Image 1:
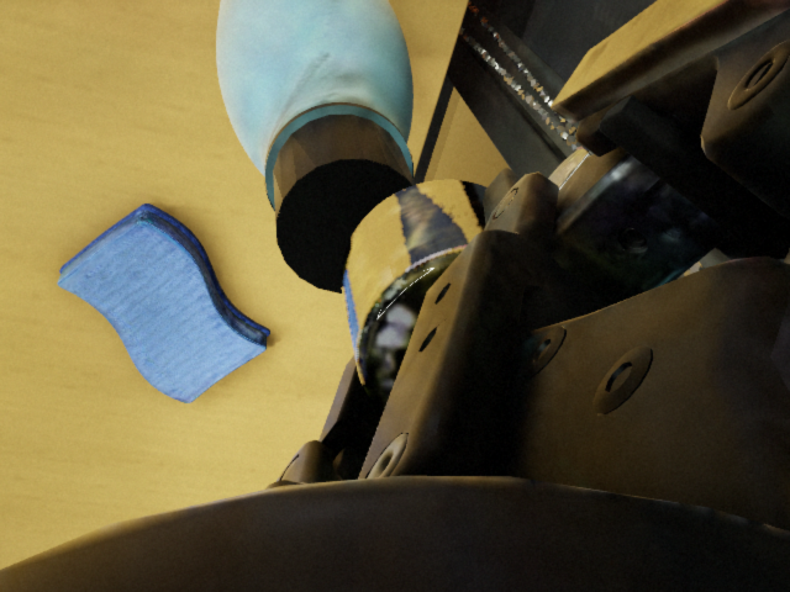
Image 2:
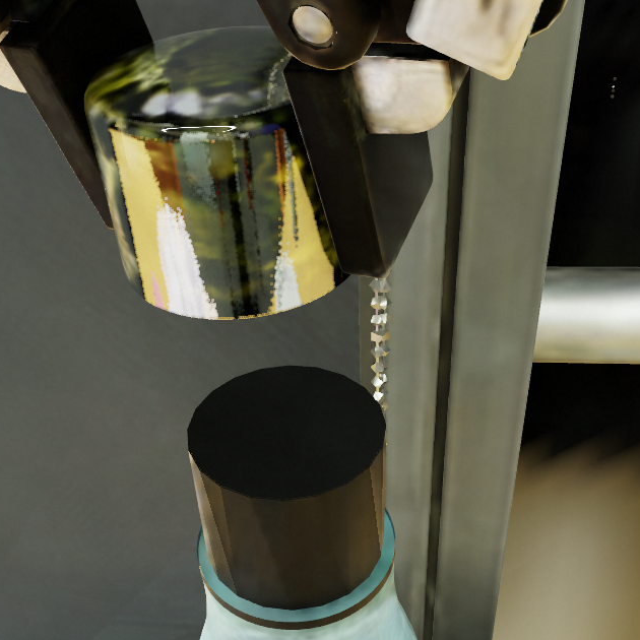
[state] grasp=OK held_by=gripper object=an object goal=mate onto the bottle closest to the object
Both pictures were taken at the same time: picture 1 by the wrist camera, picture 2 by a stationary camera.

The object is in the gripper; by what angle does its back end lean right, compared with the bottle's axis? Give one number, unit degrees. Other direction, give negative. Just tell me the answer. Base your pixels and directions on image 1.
0
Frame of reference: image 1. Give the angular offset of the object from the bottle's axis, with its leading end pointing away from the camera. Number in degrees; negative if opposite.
+1
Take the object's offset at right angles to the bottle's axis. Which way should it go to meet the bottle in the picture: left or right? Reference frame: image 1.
Left
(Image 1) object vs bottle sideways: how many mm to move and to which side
14.7 mm, left
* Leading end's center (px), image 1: [439, 271]
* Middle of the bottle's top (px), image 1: [351, 229]
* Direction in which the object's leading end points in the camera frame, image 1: [-0.15, -0.50, 0.85]
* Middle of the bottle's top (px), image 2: [285, 426]
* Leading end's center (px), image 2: [244, 252]
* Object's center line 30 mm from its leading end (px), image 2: [220, 66]
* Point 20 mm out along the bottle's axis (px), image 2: [276, 329]
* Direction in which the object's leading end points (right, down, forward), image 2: [0.07, 0.76, 0.64]
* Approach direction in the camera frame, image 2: [0.06, 0.77, 0.64]
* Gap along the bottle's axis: 25.8 mm
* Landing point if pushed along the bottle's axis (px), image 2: [258, 375]
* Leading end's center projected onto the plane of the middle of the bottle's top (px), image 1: [416, 214]
